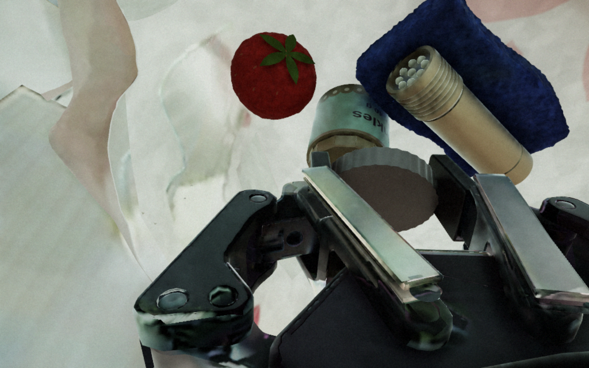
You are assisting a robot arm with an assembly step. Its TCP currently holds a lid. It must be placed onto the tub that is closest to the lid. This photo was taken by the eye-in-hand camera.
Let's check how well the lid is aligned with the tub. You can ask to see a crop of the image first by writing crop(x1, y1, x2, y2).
crop(250, 0, 530, 280)
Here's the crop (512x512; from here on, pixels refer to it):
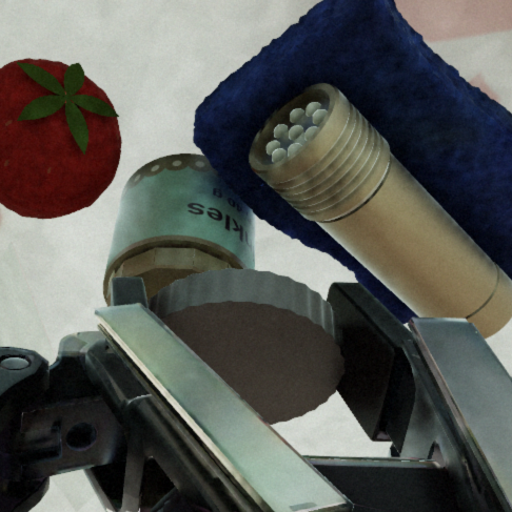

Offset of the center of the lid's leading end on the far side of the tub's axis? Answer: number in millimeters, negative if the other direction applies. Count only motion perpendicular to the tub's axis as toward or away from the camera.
-26.6

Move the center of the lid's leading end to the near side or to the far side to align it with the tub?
far side

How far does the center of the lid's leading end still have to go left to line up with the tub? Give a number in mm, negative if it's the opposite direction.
+16.5

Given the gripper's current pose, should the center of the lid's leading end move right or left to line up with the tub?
left
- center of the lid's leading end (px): (235, 339)
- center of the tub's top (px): (174, 314)
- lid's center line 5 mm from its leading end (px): (234, 355)
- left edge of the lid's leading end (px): (135, 331)
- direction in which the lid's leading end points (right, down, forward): [0.16, -0.77, 0.62]
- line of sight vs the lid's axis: 50°
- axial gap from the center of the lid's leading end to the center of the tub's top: 29.8 mm
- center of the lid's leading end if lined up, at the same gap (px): (165, 394)
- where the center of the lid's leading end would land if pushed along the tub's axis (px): (238, 254)
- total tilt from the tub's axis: 0°
